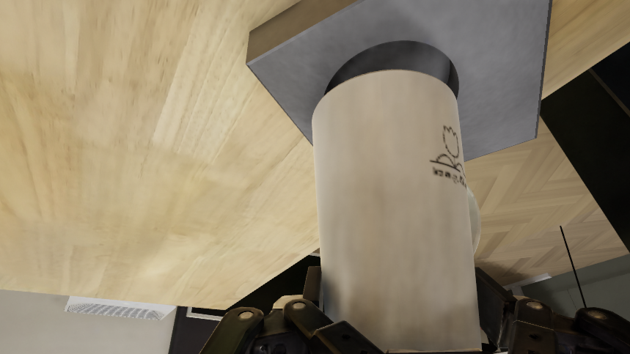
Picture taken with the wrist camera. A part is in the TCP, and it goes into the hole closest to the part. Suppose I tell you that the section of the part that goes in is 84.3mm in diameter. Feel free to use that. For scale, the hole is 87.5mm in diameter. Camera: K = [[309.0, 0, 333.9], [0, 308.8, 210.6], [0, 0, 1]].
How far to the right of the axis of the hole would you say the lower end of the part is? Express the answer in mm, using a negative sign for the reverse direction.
-6.0
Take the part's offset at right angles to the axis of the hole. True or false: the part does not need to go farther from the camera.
False
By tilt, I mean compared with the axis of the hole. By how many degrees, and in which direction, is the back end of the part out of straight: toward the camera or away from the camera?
11°, away from the camera
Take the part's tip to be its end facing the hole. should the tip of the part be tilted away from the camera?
yes
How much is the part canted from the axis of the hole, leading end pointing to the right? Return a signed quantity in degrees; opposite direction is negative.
+7
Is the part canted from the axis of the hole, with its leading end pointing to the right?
yes
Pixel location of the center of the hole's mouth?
(388,107)
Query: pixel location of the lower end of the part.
(382,121)
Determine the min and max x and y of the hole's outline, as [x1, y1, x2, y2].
[321, 40, 458, 153]
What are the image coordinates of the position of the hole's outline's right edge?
(459,86)
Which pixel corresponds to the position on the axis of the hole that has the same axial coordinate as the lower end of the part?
(394,128)
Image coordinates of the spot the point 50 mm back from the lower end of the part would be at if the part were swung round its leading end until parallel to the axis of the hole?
(397,189)
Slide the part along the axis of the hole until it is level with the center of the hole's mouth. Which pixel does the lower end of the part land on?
(377,100)
